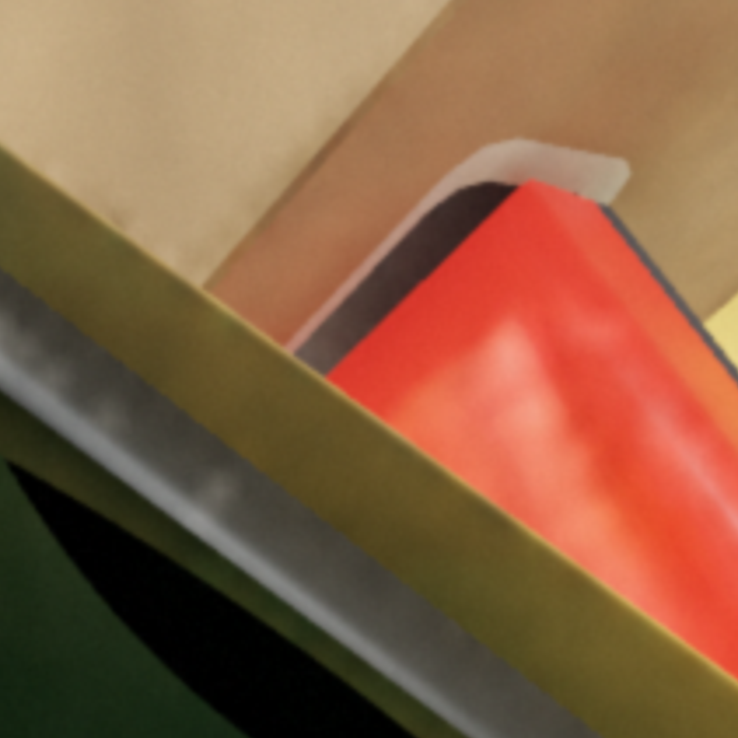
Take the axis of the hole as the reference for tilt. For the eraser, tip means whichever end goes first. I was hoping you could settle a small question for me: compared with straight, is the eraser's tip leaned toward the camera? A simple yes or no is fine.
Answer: No

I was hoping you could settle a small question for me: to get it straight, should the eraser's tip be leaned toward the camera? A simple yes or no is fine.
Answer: Yes

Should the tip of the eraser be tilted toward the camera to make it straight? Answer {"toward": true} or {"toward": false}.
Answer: {"toward": true}

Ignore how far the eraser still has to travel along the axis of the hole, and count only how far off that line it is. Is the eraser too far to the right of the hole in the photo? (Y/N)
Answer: Y

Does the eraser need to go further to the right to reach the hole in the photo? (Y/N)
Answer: N

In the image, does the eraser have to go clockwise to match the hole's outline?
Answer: No.
